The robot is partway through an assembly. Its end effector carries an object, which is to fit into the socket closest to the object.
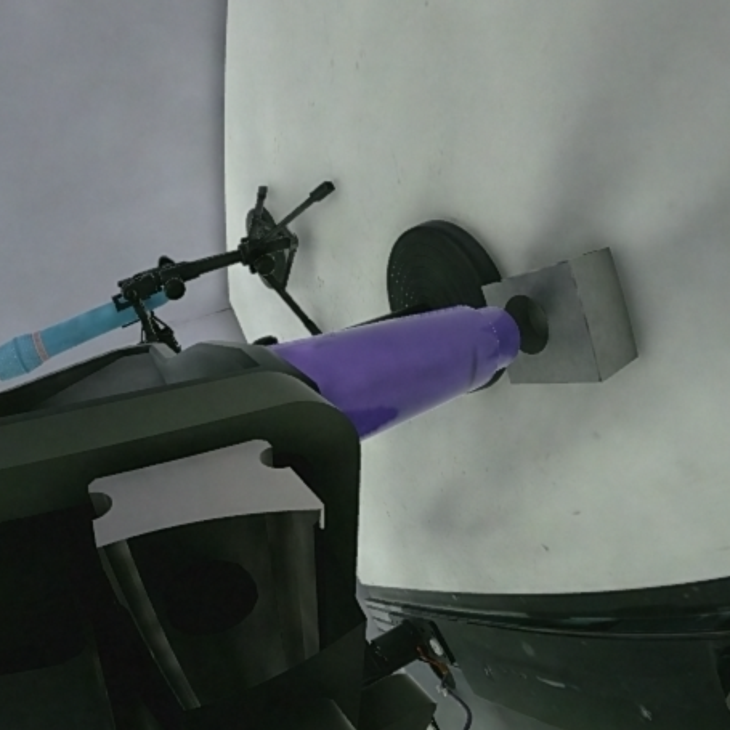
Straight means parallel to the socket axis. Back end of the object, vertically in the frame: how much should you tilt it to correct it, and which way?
2°, down
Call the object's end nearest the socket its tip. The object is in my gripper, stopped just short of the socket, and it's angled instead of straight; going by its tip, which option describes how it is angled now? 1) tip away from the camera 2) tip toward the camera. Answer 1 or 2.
1
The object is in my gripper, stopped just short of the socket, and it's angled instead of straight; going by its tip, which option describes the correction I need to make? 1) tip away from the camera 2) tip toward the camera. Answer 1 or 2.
2
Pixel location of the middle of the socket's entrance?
(525, 325)
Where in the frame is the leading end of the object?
(495, 336)
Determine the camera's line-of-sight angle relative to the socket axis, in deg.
47
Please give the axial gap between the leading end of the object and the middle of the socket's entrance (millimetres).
18.9
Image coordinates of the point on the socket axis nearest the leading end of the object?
(494, 338)
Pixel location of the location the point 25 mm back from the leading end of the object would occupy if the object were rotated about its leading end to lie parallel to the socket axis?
(448, 356)
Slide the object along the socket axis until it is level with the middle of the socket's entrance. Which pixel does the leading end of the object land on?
(525, 323)
